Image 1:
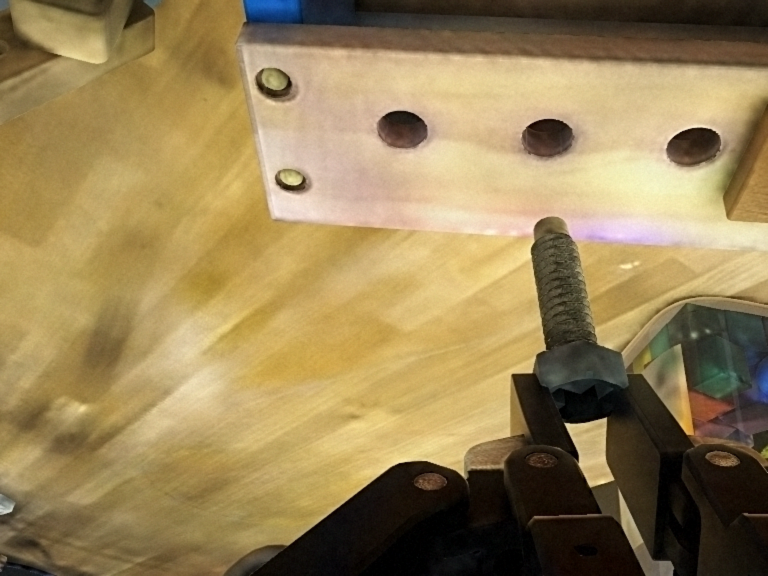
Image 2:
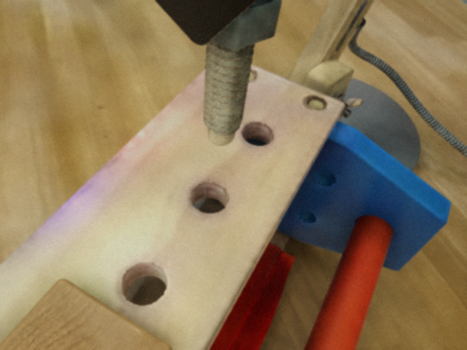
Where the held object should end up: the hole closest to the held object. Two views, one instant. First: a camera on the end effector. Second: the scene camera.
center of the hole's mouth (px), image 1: (547,139)
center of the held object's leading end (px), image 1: (549,226)
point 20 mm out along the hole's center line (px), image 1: (549,191)
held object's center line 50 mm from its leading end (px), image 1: (580,398)
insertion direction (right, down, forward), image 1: [0.10, -0.80, 0.59]
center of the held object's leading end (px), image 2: (221,136)
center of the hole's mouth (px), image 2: (209,197)
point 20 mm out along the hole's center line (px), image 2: (212,163)
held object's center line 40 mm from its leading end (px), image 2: (232,26)
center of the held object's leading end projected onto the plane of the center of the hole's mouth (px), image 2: (215,198)
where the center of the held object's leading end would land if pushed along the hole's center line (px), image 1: (546,133)
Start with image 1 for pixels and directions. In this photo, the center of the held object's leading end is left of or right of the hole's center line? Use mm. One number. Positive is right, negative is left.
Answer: -0.1
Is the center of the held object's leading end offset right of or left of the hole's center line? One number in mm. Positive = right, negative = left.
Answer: -0.1
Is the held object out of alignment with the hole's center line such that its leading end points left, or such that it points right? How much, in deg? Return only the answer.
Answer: left, 6°
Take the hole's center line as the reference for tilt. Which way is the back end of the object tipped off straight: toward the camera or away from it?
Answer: The back end is tipped toward the camera.
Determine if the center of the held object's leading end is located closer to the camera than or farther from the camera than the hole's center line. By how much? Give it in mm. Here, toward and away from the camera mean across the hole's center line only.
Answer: closer, 2.1 mm
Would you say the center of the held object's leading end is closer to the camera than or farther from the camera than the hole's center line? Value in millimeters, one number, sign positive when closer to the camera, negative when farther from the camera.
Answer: 2.1
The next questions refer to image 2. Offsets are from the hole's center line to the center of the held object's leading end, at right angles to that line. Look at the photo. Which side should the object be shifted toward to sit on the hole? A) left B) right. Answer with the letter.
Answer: A
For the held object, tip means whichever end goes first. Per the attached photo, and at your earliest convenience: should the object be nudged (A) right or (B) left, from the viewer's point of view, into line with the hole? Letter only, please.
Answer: B
